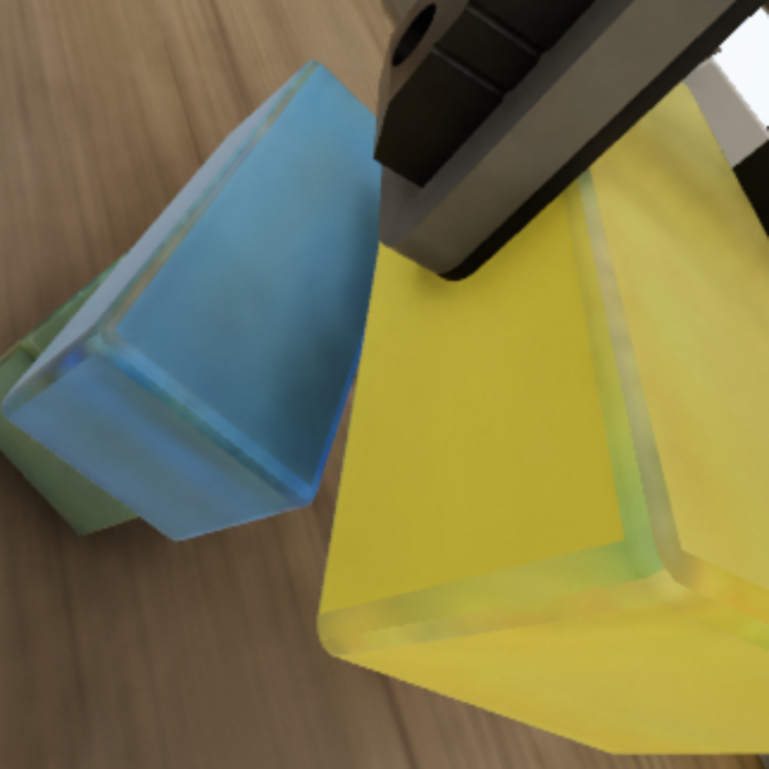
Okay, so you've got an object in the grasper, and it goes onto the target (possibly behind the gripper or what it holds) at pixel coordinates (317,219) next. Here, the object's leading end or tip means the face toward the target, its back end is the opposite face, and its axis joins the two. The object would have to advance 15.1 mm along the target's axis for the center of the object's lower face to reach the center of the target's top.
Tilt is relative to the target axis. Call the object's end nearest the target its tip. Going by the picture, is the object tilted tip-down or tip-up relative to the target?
tip-down

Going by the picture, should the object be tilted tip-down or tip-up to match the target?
tip-up
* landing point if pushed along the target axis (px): (386, 364)
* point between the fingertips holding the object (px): (587, 241)
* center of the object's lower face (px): (474, 327)
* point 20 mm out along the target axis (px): (417, 151)

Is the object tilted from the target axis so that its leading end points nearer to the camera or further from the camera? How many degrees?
further, 4.8 degrees

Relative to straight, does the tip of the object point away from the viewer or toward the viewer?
away
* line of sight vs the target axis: 46.8 degrees

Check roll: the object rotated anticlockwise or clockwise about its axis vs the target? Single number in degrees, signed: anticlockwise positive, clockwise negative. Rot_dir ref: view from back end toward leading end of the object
8.6
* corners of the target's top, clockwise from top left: (314, 52), (427, 162), (323, 513), (93, 334)
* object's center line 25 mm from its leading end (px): (649, 220)
